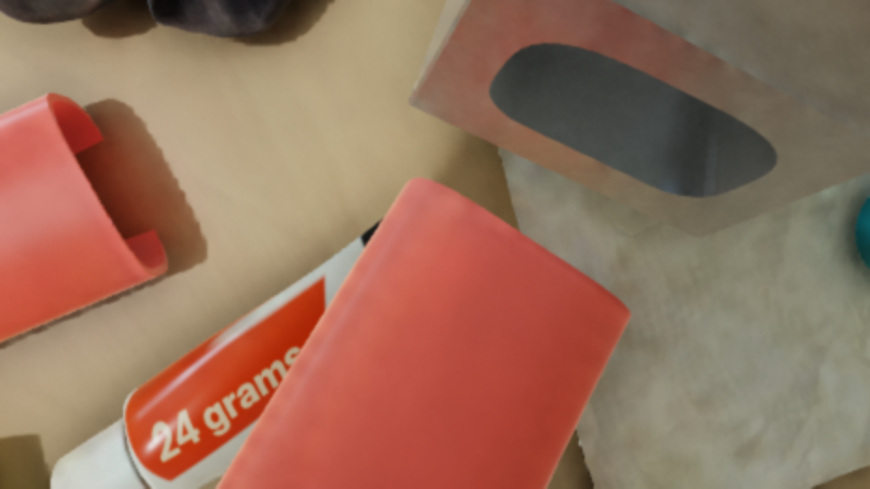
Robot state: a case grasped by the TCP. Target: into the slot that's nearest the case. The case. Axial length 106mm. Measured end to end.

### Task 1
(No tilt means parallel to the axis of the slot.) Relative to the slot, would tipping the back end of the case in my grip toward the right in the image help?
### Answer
Yes
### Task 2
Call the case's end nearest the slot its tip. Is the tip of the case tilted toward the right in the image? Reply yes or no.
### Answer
yes
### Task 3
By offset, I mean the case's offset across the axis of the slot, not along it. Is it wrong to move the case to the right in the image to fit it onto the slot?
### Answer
No
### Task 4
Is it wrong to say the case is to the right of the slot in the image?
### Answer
Yes
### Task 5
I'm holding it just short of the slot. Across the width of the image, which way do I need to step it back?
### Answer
To the right.
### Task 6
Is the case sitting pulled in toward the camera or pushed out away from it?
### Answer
Pushed out away from the camera, 14.3 mm.
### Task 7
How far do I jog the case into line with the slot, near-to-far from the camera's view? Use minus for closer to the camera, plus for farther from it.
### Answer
-14.3 mm
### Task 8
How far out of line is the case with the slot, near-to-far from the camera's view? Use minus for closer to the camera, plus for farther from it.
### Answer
+14.3 mm
